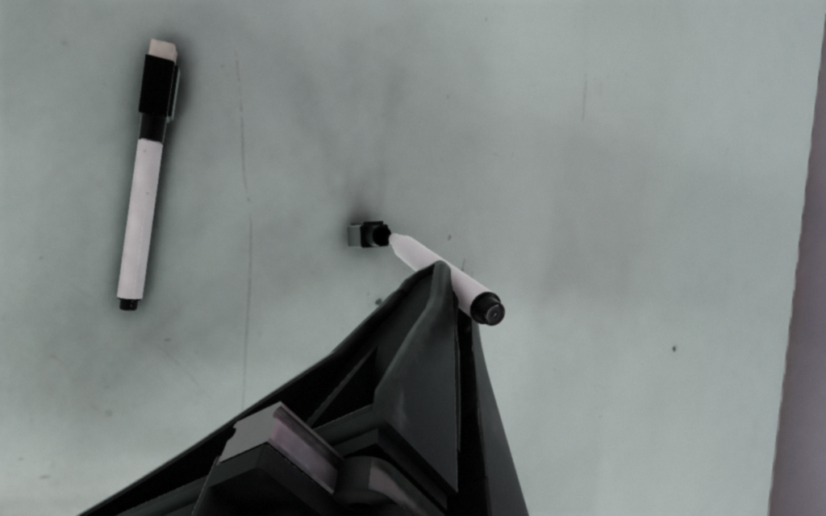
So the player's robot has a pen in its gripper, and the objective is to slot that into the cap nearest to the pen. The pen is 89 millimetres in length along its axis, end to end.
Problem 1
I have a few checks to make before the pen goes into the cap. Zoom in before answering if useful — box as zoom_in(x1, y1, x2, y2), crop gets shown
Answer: zoom_in(350, 190, 450, 290)
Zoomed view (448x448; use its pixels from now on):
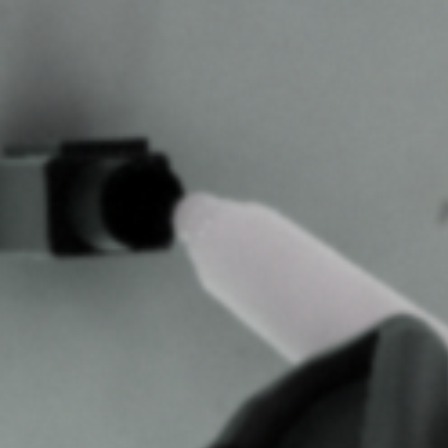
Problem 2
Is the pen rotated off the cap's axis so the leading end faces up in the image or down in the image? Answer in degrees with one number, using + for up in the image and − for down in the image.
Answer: 13
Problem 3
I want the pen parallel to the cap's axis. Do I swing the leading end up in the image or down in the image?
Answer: Down
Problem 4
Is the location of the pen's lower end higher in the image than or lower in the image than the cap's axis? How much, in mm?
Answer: Lower, 0.1 mm
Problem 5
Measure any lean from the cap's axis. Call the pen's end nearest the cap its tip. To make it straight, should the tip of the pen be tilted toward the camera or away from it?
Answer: The tip should be tilted 2° toward the camera.
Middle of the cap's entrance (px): (143,204)
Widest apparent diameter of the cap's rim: 75 px
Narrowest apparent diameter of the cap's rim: 69 px
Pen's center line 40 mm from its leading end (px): (335,322)
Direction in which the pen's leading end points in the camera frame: [-0.35, -0.27, 0.90]
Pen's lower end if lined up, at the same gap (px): (178,204)
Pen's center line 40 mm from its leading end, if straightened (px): (358,203)
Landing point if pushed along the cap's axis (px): (144,205)
